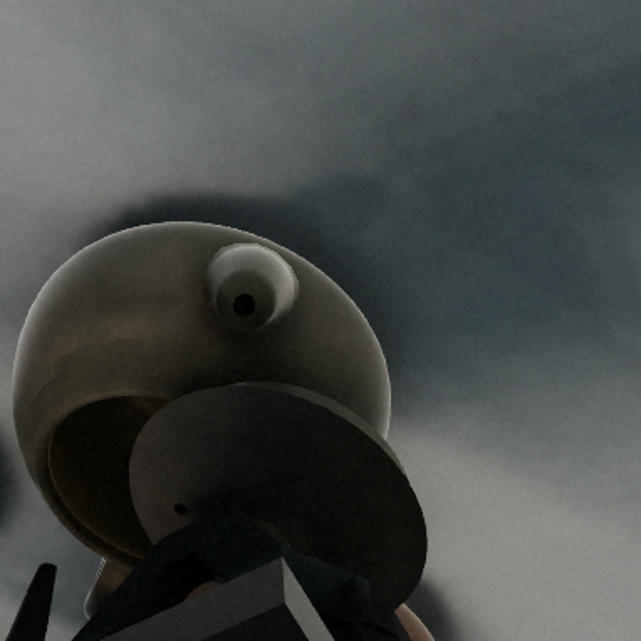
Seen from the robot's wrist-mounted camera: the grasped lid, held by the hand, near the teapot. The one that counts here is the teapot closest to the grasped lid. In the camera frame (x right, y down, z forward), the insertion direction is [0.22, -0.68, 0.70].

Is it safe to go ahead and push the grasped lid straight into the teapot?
No. Tilt the grasped lid's tail end 8.1 degrees right and 2.4 degrees farther from the camera, pivoting on its leading end. Shift the grasped lid 20.9 mm left and 18.7 mm farther from the camera. Then slide it straight in.
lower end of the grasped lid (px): (289, 487)
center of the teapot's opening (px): (163, 493)
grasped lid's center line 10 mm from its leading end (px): (269, 524)
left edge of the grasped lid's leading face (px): (172, 434)
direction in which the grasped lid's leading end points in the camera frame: [0.34, -0.60, 0.72]
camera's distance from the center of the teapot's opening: 22.9 cm
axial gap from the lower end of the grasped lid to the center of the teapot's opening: 5.9 mm
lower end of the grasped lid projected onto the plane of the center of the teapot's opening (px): (295, 464)
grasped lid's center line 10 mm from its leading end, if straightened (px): (277, 528)
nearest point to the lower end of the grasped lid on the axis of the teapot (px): (155, 515)
